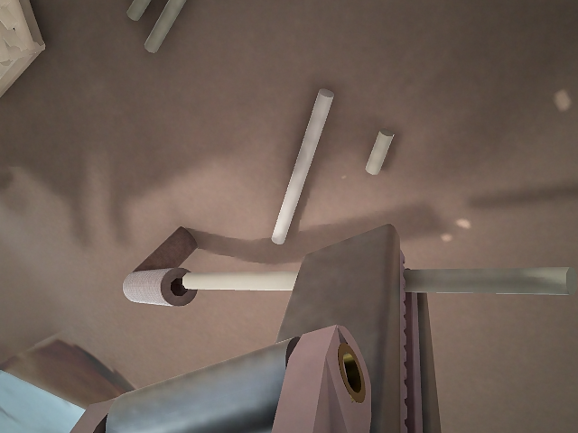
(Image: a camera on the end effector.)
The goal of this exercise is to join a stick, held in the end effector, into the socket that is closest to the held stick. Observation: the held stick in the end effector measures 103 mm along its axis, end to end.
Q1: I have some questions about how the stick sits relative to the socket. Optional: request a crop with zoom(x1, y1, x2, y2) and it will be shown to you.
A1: zoom(120, 230, 250, 360)
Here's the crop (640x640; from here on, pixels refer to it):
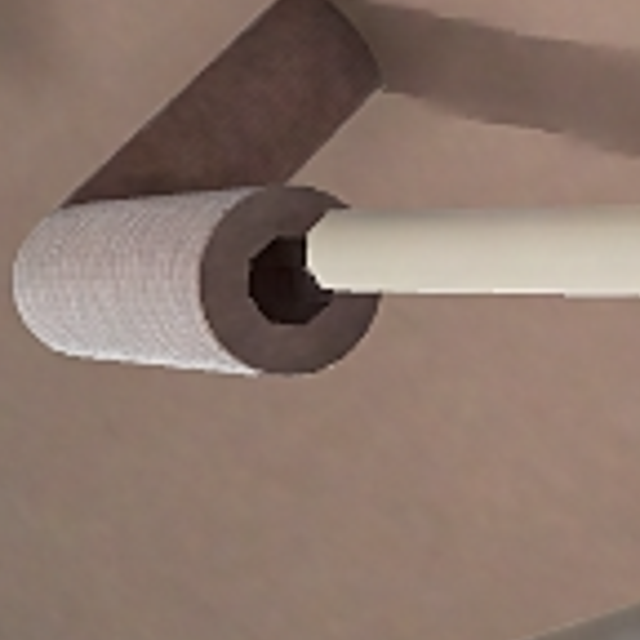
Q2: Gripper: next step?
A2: Swing the stick's back end 19 degrees closer to the camera, pivoting on its leading end. Move the stick 1.7 mm down in the image. Then push it straight in.
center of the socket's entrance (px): (291, 280)
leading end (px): (339, 250)
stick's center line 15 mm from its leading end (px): (509, 250)
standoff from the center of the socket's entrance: 9.5 mm
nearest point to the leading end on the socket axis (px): (338, 280)
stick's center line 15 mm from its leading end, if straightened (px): (423, 248)
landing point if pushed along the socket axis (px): (292, 251)
